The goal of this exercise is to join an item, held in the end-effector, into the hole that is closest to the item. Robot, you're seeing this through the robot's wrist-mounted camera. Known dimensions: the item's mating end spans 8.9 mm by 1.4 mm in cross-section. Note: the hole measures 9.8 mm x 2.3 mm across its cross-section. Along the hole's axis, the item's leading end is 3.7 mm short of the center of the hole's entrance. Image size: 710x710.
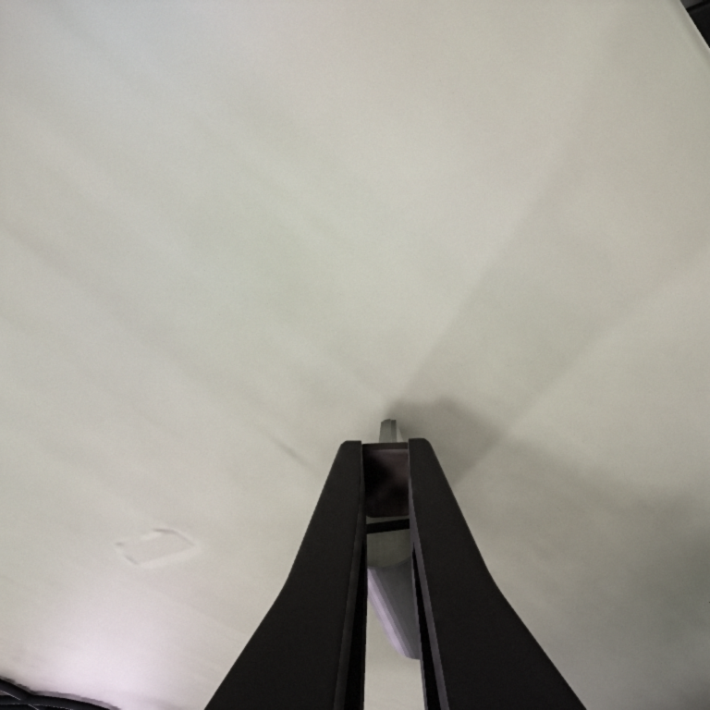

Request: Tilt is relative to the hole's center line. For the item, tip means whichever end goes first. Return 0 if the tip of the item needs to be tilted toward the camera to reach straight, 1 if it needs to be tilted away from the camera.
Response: 0

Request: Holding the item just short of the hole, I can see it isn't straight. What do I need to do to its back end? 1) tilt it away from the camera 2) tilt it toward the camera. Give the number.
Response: 1

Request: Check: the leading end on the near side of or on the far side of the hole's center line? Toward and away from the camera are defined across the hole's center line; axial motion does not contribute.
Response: Near side

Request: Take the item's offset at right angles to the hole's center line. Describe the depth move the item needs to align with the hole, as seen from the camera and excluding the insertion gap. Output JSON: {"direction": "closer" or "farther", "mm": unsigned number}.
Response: {"direction": "farther", "mm": 0.7}

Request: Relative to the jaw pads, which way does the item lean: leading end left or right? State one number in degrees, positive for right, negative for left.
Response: 1

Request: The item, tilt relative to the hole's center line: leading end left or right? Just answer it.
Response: Left

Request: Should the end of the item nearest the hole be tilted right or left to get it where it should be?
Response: right

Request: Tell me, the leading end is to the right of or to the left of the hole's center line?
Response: Right

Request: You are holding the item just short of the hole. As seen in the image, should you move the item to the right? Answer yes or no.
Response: No

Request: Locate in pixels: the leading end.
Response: (388, 514)

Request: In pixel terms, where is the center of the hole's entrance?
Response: (384, 526)

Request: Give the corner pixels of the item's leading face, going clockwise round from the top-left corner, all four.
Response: (365, 511), (411, 510), (411, 516), (365, 517)

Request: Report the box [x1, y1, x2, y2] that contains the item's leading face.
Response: [365, 510, 411, 517]

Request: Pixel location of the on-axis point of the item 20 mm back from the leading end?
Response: (383, 446)

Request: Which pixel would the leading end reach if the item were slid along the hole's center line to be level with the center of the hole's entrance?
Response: (393, 526)
